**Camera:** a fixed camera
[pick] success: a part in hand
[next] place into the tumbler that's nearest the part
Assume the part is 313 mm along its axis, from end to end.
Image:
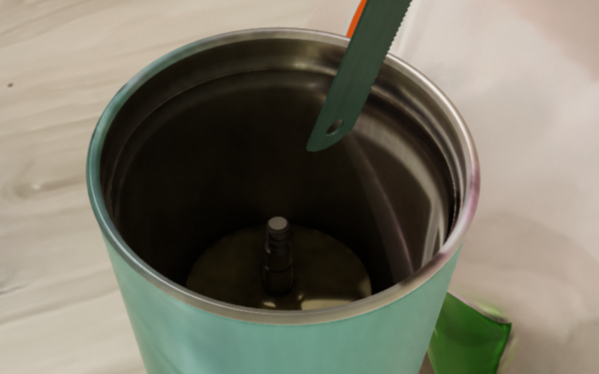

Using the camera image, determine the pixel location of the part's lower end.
(322, 148)
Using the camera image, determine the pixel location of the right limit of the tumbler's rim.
(470, 167)
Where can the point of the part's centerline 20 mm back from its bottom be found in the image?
(347, 91)
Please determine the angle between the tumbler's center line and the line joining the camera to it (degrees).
42.8
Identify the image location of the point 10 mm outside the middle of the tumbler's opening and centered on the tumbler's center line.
(284, 125)
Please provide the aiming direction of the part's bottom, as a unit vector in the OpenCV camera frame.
[-0.21, 0.55, 0.81]
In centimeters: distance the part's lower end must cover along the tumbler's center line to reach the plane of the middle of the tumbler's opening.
0.5 cm
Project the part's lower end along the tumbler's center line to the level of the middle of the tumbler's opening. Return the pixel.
(321, 162)
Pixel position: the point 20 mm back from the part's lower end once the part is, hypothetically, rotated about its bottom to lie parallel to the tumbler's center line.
(328, 84)
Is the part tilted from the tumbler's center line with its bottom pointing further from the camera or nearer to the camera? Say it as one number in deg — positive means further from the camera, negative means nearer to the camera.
+2.9
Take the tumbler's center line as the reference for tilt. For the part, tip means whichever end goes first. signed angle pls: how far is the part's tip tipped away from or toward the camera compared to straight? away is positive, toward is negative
+2.9°
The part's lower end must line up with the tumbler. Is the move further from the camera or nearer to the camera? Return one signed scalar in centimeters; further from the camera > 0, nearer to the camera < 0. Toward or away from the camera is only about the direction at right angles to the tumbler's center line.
+0.2
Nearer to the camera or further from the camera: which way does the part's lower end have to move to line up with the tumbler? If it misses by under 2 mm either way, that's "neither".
neither
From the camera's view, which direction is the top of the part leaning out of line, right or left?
Right
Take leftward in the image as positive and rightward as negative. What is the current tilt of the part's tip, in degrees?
12.2°
